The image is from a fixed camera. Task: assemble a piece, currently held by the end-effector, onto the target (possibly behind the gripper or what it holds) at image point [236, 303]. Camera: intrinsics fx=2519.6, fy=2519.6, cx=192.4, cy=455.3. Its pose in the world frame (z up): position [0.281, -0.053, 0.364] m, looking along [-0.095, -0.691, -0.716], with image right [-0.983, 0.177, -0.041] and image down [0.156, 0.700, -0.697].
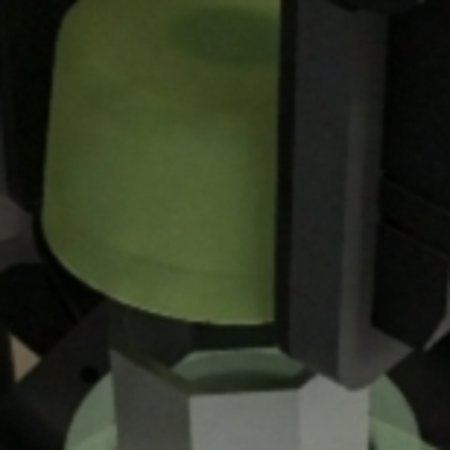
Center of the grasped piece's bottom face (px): [213, 227]
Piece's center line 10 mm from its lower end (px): [224, 123]
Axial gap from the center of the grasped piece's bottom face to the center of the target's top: 7.4 mm
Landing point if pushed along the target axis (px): [216, 292]
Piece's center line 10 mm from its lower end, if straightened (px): [209, 134]
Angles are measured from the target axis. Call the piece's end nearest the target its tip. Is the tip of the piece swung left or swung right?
It's swung left.
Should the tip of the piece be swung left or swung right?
It should be swung right.
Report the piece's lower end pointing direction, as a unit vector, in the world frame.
[0.15, 0.13, -0.98]
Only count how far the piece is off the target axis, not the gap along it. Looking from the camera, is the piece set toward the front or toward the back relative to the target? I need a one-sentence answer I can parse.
It is set toward the back.
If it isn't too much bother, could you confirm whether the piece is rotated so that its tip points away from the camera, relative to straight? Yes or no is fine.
No
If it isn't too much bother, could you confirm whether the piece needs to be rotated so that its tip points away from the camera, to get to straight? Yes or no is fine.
Yes
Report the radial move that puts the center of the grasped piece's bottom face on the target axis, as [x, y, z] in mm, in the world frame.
[-1.4, 1.7, 0.0]
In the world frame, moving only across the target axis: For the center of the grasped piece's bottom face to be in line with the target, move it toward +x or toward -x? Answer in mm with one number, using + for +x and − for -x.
-1.4
